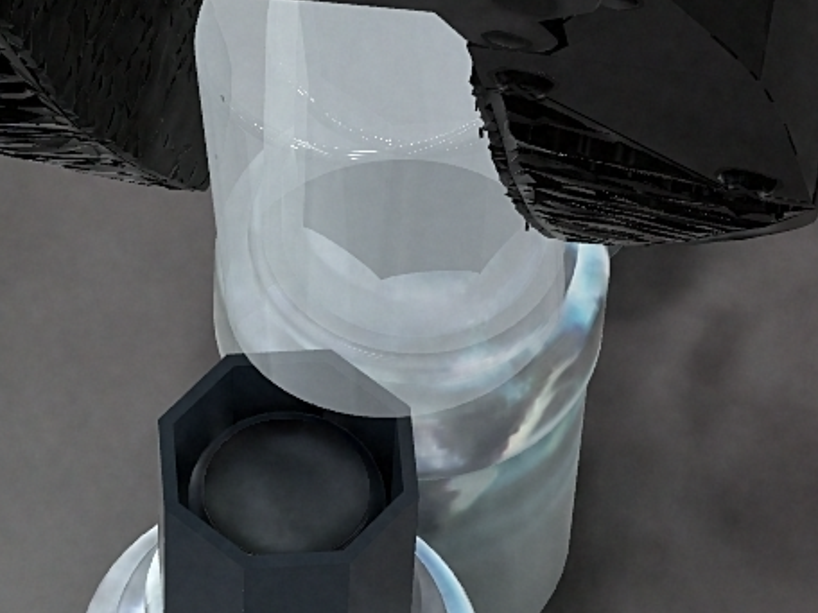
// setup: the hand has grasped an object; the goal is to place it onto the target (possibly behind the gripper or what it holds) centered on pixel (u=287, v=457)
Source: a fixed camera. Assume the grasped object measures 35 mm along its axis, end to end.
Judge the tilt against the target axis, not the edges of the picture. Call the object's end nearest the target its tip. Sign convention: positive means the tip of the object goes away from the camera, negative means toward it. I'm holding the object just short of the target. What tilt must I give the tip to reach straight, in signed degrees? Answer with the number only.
6

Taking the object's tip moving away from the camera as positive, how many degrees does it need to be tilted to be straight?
6°

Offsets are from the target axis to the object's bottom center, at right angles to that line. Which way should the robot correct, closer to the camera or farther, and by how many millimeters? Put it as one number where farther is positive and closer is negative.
-7.0 mm

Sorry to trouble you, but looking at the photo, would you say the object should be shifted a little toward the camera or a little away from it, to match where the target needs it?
toward

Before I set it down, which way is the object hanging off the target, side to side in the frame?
Right

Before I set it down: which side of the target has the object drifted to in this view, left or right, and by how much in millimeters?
Right, 9.2 millimeters

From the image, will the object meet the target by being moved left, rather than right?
Yes

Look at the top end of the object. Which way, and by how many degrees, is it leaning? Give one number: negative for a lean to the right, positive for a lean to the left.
+5°
